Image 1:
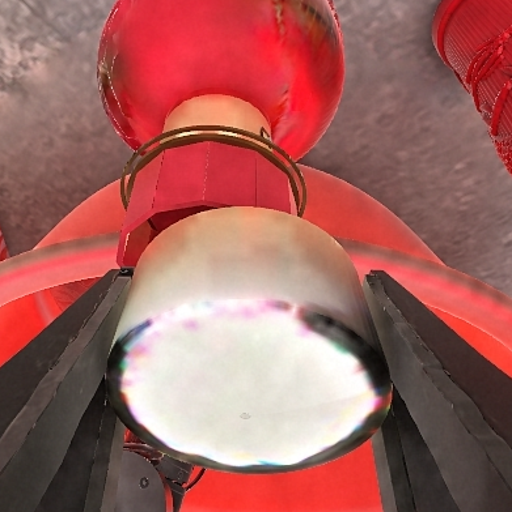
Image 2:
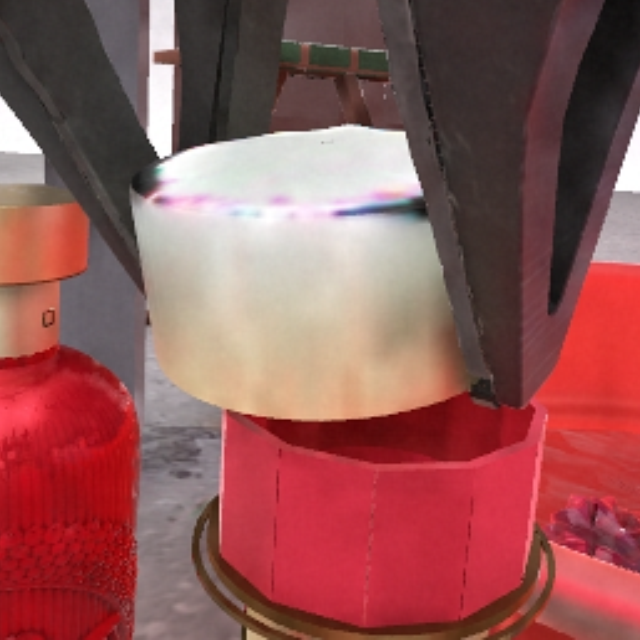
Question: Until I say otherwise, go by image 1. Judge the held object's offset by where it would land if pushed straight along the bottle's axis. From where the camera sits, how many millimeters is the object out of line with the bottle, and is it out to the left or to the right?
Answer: 7.9 mm, to the right

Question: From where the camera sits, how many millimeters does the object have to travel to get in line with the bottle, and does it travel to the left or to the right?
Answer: 7.9 mm, to the left

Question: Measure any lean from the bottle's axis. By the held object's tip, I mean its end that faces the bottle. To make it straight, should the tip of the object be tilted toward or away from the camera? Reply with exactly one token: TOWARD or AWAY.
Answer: TOWARD

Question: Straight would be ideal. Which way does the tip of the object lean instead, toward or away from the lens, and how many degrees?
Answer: Away from the lens, 10°

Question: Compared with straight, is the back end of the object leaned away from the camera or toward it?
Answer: Toward the camera
